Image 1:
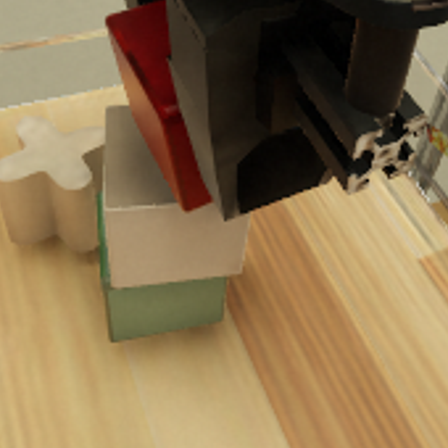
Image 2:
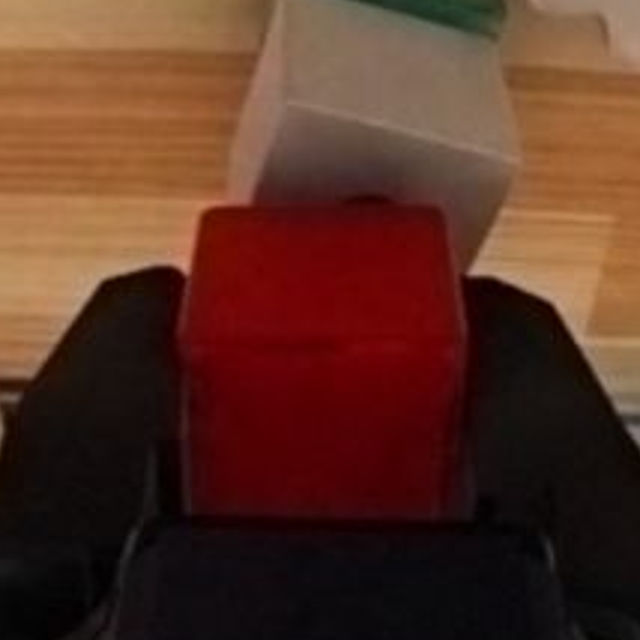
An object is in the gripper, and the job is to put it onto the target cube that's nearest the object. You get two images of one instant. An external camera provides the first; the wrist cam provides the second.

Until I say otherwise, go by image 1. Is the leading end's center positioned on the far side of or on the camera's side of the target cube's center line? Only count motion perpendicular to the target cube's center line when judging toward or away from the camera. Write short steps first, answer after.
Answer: Image 1: leading end at (226, 139), target cube at (177, 149)
Image 2: leading end at (322, 307), target cube at (368, 226)
Let g be the gap along the axis, d the offset away from image 1's camera, and s the offset to the right in image 1
s ≈ 10.1 mm
In image 1 it looks 2.1 mm out along the axis: 0.69 g + 0.72 d - 0.04 s = 2.1
In image 2 it looks -6.4 mm across the axis (right is positive): 0.87 d - 0.48 s = -6.4
Solving: g = 5.5 mm, d = -1.8 mm
Answer: Camera's side
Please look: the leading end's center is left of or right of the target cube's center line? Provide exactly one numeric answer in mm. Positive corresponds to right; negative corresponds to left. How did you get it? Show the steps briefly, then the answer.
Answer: Leading end at (226, 139), target cube at (177, 149)
Gap along the axis ≈ 5.4 mm
Pushed straight on, it lands at (224, 156)
Its miss has a component of 48.1 px right
Scale that way ≈ 4.76 px/mm
Offset = 48.1 / 4.76 = 10.1 mm
Answer: 10.1
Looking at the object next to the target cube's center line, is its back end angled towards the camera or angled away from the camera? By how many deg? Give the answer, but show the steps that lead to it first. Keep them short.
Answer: Leading end at (226, 139)
10 mm back along its center line: (221, 107)
If it were straight, that would be at (229, 104)
The difference has a component of 2.6 px towards the camera
At about 3.35 px/mm, that's 2.6 / 3.35 = 0.8 mm
Its back end leans asin(0.8 / 10) = 5° that way, so its leading end points away from the camera
Answer: Towards, 5°
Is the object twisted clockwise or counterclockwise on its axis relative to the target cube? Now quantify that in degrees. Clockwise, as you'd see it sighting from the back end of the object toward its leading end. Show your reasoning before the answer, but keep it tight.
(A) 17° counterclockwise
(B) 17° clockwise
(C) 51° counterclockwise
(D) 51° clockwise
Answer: Across its leading end, its midline runs from (156, 166) to (289, 114)
Matched to the target cube, that would run from (152, 149) to (296, 129)
So it's rolled about 17° counterclockwise
Answer: A
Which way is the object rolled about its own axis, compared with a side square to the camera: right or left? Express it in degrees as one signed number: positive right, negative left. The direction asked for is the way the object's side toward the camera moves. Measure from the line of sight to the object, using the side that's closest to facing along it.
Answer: 18
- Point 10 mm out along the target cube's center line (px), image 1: (177, 115)
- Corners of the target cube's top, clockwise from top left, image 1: (103, 103), (236, 100), (255, 198), (102, 210)
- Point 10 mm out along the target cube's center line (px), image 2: (372, 279)
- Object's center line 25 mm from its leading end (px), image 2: (322, 434)
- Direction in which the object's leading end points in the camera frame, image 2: [0.08, -0.57, 0.81]
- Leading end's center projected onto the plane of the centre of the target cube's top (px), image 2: (321, 278)
